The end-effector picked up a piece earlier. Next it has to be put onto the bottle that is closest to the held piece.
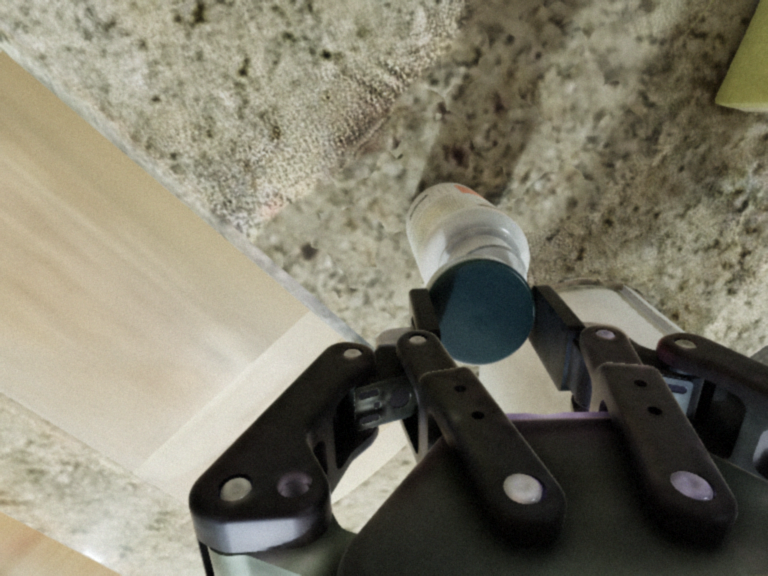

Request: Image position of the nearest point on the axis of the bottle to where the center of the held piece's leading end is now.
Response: (499, 294)

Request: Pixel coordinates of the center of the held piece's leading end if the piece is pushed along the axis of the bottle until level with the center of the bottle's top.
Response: (465, 290)

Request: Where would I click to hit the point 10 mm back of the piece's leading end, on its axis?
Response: (478, 312)

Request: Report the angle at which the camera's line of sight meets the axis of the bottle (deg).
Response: 26.1°

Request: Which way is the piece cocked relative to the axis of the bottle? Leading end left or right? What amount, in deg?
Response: Right, 4.5°

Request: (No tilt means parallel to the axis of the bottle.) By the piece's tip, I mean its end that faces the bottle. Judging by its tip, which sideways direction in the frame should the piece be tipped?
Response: Left

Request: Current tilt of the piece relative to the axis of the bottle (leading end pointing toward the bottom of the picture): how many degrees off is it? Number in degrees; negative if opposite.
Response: 8.8

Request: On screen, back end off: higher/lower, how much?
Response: Higher, 8.8°

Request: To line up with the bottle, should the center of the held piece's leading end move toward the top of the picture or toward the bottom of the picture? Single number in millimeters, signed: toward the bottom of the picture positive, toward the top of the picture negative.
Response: -4

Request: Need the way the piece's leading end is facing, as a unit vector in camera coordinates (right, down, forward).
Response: [0.03, -0.22, 0.97]

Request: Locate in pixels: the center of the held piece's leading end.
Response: (473, 305)

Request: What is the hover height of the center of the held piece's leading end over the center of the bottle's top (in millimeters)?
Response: 15 mm

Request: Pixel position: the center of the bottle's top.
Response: (489, 281)

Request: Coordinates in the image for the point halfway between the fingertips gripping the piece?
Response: (475, 310)

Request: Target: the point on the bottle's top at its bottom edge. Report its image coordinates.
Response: (485, 316)

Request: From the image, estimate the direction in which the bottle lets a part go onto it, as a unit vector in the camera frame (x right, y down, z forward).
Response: [-0.05, -0.37, 0.93]
